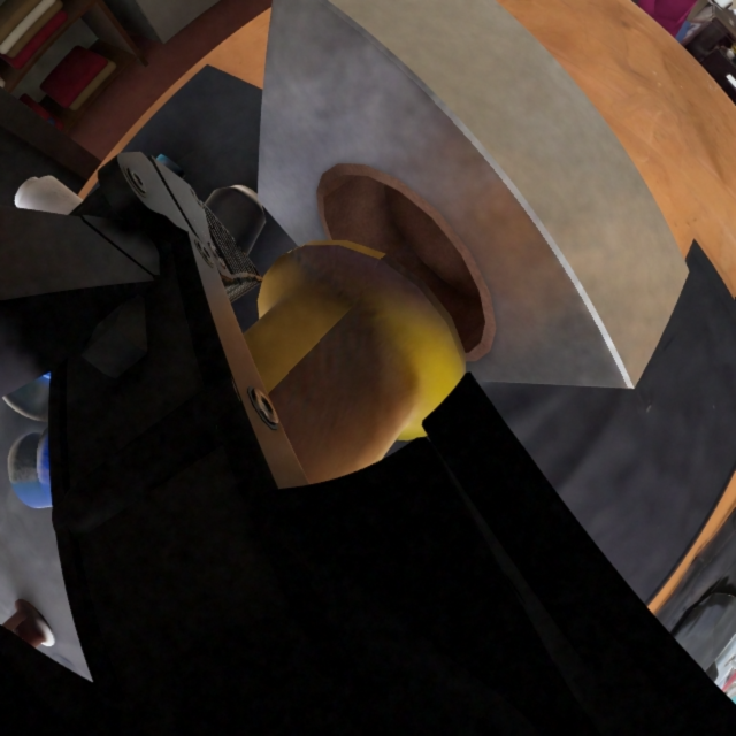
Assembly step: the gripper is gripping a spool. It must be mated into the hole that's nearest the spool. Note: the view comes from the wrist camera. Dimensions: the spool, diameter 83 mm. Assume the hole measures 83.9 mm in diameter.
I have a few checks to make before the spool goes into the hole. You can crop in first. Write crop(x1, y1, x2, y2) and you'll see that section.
crop(220, 90, 650, 520)
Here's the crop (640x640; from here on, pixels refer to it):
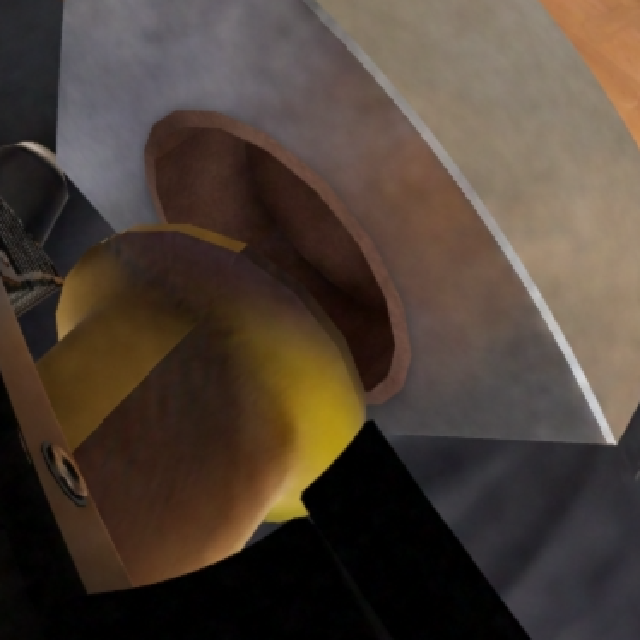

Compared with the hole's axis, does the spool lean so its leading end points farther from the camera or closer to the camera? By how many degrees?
28.9 degrees farther
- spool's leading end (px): (199, 387)
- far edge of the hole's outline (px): (223, 309)
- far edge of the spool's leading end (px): (130, 448)
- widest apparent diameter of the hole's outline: 326 px
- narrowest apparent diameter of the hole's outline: 146 px
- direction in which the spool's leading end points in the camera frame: [0.48, -0.59, 0.65]
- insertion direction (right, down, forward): [0.72, -0.66, 0.21]
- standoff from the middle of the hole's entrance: 33.2 mm
